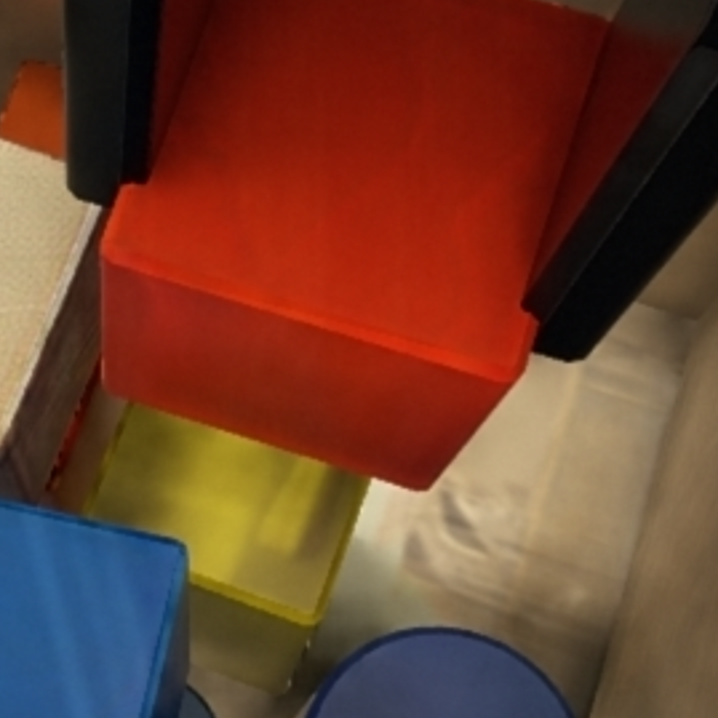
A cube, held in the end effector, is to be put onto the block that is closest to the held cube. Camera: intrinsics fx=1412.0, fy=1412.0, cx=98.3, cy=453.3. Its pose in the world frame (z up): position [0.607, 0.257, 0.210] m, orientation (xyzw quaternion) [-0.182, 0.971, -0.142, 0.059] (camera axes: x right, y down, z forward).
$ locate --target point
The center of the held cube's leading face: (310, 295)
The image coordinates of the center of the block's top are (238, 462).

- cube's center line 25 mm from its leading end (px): (359, 148)
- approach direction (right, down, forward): [0.06, 0.30, 0.95]
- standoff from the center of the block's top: 34.7 mm
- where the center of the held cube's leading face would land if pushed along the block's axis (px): (284, 424)
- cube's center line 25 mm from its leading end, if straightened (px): (339, 147)
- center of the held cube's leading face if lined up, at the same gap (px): (251, 343)
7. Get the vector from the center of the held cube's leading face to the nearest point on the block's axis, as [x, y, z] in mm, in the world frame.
[3.2, 5.9, 0.0]
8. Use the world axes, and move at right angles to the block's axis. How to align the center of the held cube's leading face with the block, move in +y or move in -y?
+y
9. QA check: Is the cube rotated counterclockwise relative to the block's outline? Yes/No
Yes
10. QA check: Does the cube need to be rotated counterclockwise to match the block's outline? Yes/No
No
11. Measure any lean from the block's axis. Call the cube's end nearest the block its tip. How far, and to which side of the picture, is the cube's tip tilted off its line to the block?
3° to the left
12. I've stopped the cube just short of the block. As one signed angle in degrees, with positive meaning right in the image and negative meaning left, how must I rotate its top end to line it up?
-3°
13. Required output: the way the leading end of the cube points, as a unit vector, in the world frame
[0.05, 0.02, -1.00]
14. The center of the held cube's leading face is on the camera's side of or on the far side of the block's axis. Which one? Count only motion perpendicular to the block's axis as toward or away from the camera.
far side
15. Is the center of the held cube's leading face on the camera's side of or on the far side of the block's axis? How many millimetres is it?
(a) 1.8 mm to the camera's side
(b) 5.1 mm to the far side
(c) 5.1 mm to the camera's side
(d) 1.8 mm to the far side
b
